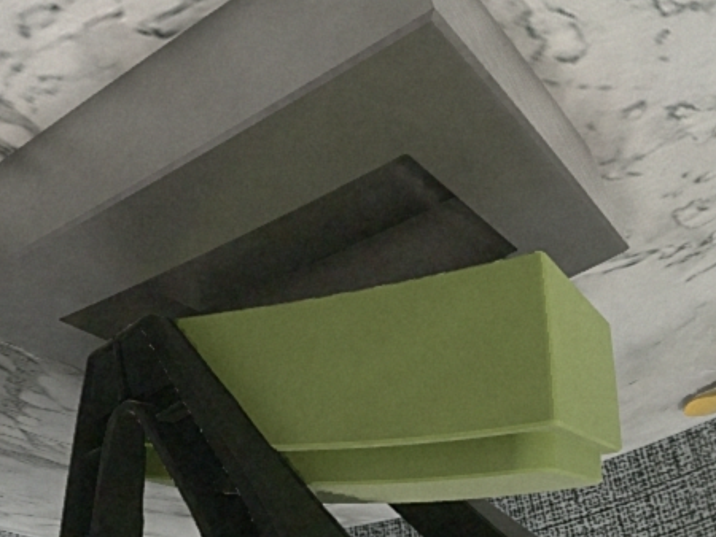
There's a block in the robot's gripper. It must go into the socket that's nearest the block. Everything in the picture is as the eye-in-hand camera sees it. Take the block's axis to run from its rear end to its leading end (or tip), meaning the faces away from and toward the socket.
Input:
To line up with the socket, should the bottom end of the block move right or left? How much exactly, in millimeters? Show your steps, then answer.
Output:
Leading end at (363,334), socket at (278,295)
Gap along the axis ≈ 8.1 mm
Pushed straight in, it lands at (355,285)
Its miss has a component of 78.4 px right
Scale that way ≈ 6.83 px/mm
Offset = 78.4 / 6.83 = 11.5 mm
=> Left, 11.5 mm

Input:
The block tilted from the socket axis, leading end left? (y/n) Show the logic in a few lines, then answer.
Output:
Leading end at (363,334)
20 mm back along its center line: (357,472)
If it were straight, that would be at (382,468)
The difference has a component of 24.6 px left
At about 7.75 px/mm, that's 24.6 / 7.75 = 3.2 mm
Its rear end leans asin(3.2 / 20) = 9° that way, so its leading end points right
=> No

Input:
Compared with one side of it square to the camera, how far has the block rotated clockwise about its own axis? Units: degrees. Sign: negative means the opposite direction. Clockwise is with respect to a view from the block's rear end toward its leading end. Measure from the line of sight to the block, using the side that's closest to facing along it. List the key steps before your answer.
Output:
Across its leading end, its midline runs from (196,354) to (582,291)
Square to the camera, that would run from (145,320) to (581,330)
So it's rolled about 31° counterclockwise
=> -31

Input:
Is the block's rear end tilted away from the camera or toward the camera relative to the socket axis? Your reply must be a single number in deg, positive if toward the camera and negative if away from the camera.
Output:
-6

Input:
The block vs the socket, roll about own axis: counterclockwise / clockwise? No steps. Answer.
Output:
Clockwise

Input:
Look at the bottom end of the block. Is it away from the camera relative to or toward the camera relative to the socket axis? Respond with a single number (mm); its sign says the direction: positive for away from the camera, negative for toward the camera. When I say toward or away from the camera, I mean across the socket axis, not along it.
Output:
-0.5

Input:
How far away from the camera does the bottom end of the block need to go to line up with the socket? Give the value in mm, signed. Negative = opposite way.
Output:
0.5

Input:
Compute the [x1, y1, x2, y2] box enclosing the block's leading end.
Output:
[126, 248, 610, 378]
